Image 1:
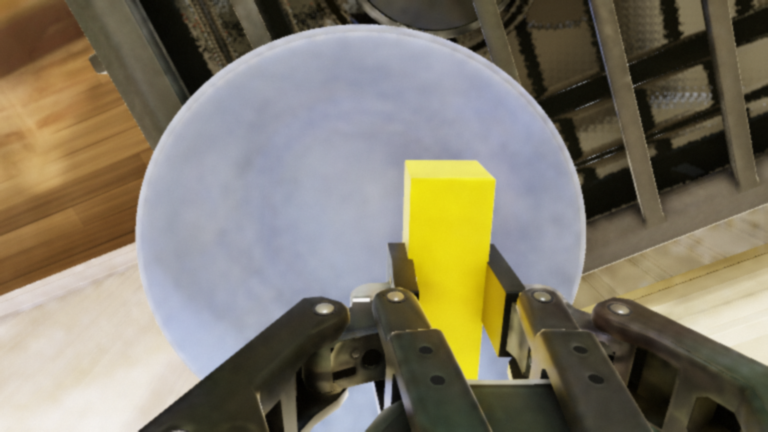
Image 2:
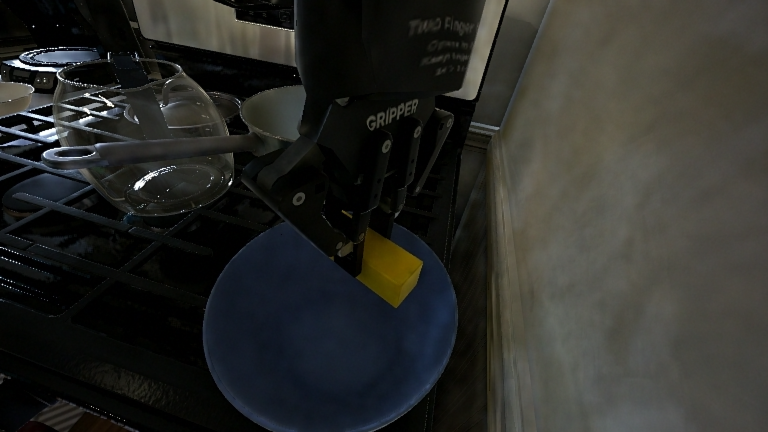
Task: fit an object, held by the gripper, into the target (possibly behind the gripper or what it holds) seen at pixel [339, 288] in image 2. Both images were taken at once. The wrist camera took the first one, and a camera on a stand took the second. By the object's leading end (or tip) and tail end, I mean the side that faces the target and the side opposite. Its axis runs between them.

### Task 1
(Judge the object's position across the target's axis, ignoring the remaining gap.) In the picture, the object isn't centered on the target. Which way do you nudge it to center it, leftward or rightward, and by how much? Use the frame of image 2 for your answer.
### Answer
Leftward, 17.3 mm
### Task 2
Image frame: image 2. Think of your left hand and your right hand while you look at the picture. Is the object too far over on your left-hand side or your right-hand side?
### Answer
It's too far over on the right-hand side.
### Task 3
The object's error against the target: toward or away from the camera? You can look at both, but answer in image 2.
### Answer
Away
